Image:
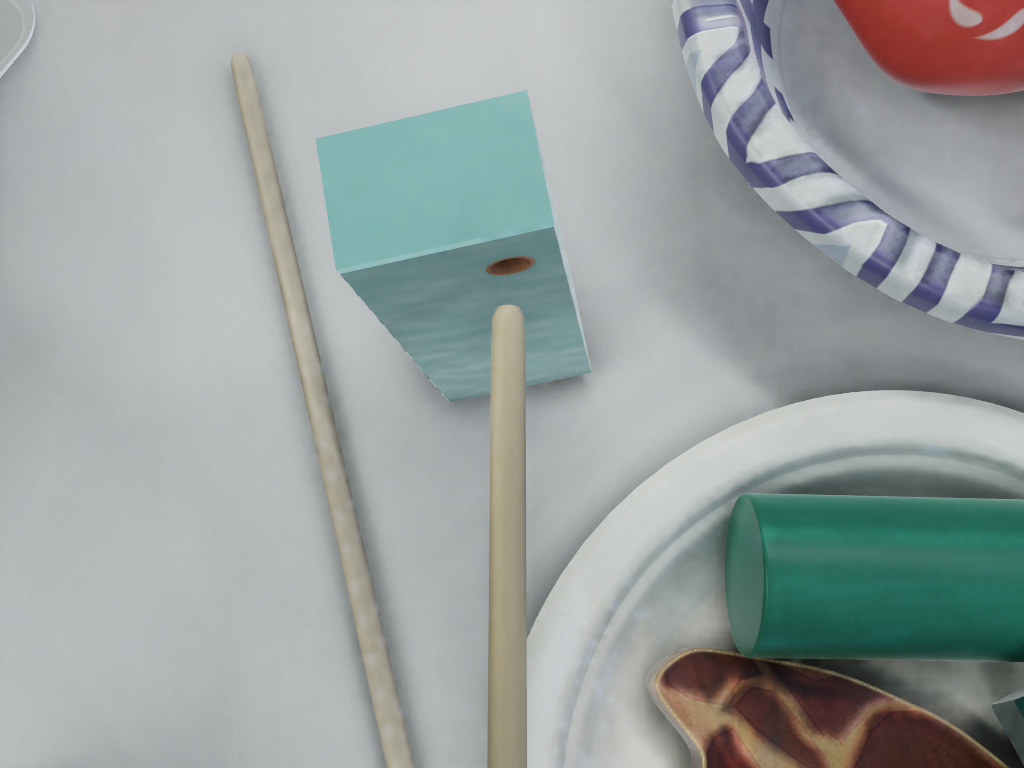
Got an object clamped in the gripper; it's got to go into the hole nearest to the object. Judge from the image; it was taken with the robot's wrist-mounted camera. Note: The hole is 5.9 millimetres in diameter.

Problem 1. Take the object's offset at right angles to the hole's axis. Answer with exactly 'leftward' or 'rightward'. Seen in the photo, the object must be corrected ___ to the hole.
rightward
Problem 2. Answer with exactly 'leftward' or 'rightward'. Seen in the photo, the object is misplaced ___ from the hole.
leftward
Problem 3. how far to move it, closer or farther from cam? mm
farther, 3 mm
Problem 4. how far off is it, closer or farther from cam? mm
closer, 3 mm
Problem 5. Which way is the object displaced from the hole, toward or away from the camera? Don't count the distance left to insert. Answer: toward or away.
toward
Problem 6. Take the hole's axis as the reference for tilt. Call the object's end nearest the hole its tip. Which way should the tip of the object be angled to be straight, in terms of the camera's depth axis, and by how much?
Toward the camera, 5°
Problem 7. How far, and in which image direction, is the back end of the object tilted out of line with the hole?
10° to the left
